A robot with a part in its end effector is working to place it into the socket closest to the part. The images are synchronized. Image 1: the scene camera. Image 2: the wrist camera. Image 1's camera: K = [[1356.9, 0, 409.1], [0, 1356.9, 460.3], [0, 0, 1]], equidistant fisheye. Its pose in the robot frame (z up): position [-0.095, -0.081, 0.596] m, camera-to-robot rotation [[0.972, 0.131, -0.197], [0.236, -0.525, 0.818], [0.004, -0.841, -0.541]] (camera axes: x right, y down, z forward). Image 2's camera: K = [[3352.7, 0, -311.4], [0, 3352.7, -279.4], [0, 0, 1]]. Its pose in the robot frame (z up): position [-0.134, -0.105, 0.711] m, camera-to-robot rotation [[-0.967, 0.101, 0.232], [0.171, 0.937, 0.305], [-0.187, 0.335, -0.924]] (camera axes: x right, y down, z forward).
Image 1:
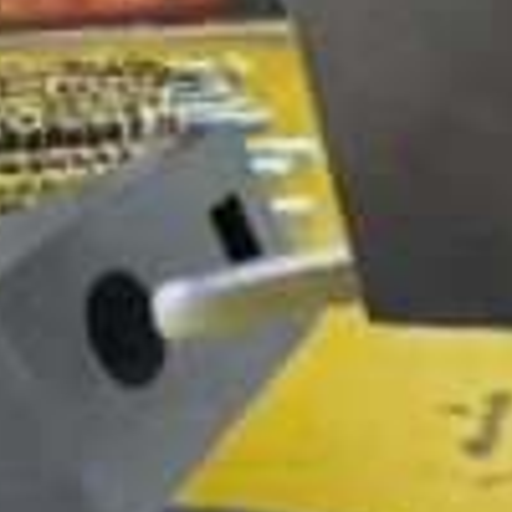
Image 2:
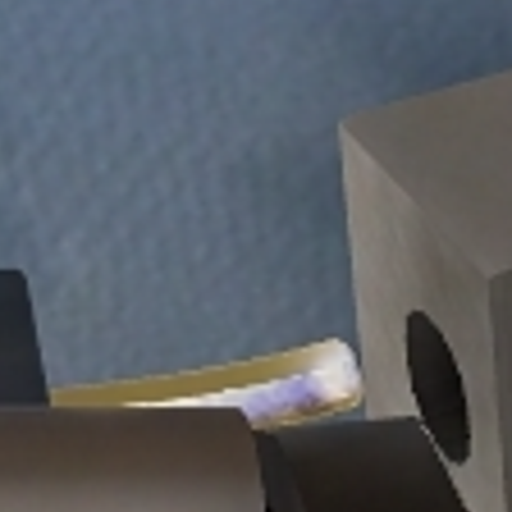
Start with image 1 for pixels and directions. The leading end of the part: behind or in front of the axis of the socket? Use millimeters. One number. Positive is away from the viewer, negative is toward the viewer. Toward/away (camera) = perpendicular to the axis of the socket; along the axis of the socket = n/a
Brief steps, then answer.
Image 1: leading end at (162, 314), socket at (127, 328)
Image 2: leading end at (357, 372), socket at (437, 387)
Let g be the gap along the axis, d the offset away from image 1's camera, and s the offset downward in image 1
s ≈ -0.1 mm
In image 1 it looks 2.1 mm out along the axis: 0.83 g + 0.55 d = 2.1
In image 2 it looks -1.7 mm across the axis (down is positive): 0.66 d - 0.76 s = -1.7
Solving: g = 4.3 mm, d = -2.7 mm
So: -2.7
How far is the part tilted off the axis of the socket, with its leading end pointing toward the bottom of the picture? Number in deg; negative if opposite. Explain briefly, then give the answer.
Leading end at (162, 314)
10 mm back along its center line: (313, 284)
If it were straight, that would be at (314, 261)
The difference has a component of 21.0 px toward the bottom of the picture
At about 18.96 px/mm, that's 21.0 / 18.96 = 1.1 mm
Its rear end leans asin(1.1 / 10) = 6° that way, so its leading end points toward the top of the picture
So: -6
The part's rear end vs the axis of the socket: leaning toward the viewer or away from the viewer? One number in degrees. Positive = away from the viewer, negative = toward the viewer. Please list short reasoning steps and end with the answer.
Leading end at (162, 314)
10 mm back along its center line: (313, 284)
If it were straight, that would be at (314, 261)
The difference has a component of 7.1 px toward the viewer
At about 8.16 px/mm, that's 7.1 / 8.16 = 0.9 mm
Its rear end leans asin(0.9 / 10) = 5° that way, so its leading end points away from the viewer
So: -5
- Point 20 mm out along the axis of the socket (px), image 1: (427, 226)
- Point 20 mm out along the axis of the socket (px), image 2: (64, 494)
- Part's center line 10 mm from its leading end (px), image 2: (162, 397)
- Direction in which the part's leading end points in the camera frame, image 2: [0.99, -0.10, 0.13]
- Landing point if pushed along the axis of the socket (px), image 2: (439, 349)
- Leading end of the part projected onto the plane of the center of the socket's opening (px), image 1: (101, 336)
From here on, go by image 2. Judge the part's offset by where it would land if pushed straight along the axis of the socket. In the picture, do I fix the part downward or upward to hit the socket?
Fix it downward in the picture.
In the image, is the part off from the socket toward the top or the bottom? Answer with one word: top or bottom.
top
